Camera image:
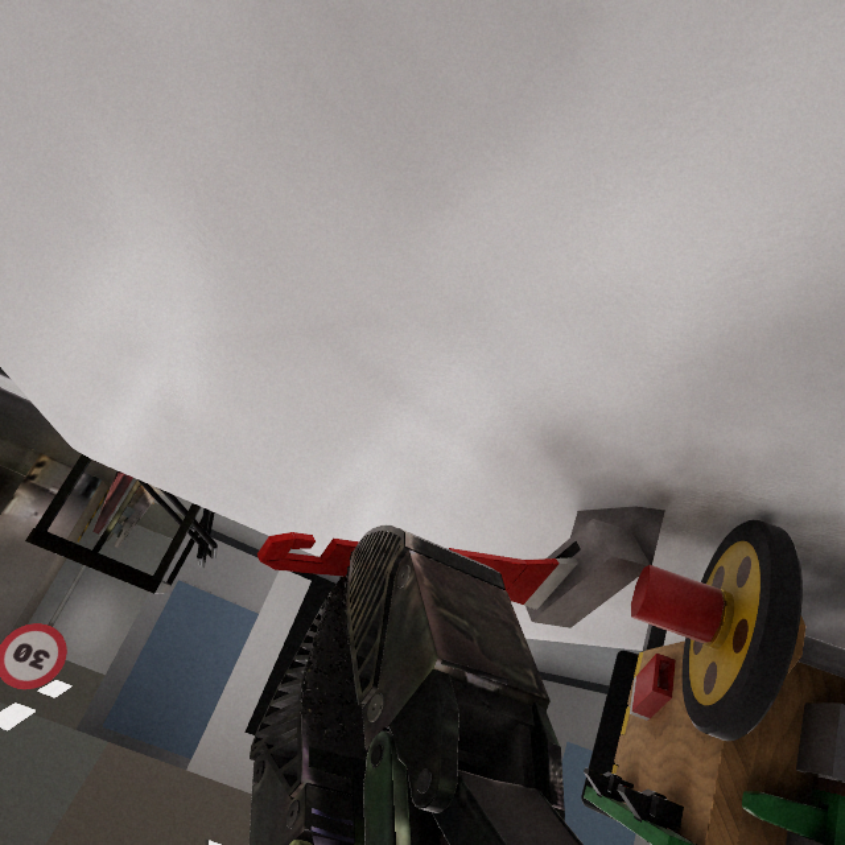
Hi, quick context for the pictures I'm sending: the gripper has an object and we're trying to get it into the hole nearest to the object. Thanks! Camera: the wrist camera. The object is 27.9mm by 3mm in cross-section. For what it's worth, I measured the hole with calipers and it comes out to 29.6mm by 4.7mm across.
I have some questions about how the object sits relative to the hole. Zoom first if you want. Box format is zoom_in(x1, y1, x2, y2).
zoom_in(450, 500, 600, 650)
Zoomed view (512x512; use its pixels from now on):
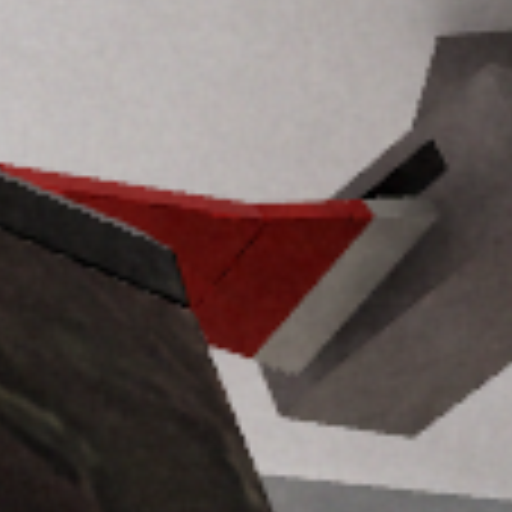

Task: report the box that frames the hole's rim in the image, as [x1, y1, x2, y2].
[269, 137, 448, 306]

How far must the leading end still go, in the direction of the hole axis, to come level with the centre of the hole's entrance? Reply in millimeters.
1 mm

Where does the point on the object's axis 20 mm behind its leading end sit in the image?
[264, 275]

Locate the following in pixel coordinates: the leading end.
[361, 287]

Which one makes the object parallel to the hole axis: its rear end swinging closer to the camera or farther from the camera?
farther

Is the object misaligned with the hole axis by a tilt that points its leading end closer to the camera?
no

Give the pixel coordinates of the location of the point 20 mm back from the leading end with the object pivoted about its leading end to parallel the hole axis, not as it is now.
[247, 262]

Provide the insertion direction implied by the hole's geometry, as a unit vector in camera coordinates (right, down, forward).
[0.77, 0.28, 0.57]

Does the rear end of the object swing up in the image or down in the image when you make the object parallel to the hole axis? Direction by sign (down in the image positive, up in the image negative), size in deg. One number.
-2.6

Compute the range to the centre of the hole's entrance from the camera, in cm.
28.4 cm

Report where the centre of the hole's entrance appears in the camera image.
[356, 223]

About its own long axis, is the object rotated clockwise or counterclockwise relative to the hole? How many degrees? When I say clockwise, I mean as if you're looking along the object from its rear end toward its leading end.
10.8° counterclockwise

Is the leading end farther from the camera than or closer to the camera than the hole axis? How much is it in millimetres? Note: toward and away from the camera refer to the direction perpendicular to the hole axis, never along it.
3 mm closer

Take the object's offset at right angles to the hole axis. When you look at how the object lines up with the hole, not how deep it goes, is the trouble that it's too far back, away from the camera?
No

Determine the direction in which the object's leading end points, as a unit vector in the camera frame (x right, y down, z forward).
[0.69, 0.24, 0.68]
